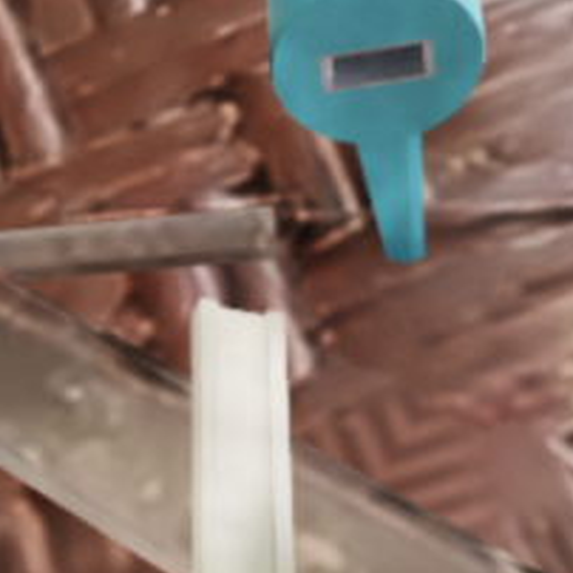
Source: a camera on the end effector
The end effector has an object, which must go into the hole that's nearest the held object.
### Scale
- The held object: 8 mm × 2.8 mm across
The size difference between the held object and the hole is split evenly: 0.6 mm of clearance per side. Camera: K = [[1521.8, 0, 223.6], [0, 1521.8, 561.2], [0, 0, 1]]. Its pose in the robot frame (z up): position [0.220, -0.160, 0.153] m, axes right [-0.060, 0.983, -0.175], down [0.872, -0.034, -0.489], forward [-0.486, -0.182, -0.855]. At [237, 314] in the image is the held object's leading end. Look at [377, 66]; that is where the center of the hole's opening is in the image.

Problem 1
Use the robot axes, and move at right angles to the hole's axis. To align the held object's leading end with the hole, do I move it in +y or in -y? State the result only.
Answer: +y
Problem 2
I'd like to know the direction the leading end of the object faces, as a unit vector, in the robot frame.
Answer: [-1.00, -0.07, 0.04]
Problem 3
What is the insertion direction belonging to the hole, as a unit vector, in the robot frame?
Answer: [-1.00, -0.07, 0.00]
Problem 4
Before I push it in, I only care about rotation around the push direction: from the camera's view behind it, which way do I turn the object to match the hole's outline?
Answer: Counterclockwise
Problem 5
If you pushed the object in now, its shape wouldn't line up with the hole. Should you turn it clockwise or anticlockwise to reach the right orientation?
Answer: Turn it anticlockwise.
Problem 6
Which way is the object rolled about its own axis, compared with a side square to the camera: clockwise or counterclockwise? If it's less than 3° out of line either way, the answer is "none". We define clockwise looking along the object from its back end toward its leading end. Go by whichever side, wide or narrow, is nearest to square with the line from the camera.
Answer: clockwise
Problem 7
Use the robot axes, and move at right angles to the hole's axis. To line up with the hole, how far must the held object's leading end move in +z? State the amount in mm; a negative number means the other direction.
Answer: 2
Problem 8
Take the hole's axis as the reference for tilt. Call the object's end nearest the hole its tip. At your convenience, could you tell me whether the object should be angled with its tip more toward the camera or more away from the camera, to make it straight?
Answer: Away
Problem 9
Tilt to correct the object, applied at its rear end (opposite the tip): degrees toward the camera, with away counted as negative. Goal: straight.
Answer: 2°
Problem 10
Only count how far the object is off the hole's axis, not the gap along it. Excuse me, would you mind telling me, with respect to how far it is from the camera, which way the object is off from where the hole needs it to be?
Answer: Too far from the camera
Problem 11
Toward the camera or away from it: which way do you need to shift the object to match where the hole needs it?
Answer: Toward
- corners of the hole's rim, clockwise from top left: [327, 58], [422, 42], [425, 74], [333, 89]
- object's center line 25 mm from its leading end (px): [243, 556]
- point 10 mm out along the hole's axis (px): [383, 141]
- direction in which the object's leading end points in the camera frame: [-0.01, -0.89, 0.46]
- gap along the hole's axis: 27 mm
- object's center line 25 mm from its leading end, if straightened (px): [242, 550]
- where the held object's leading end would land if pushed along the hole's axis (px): [233, 104]
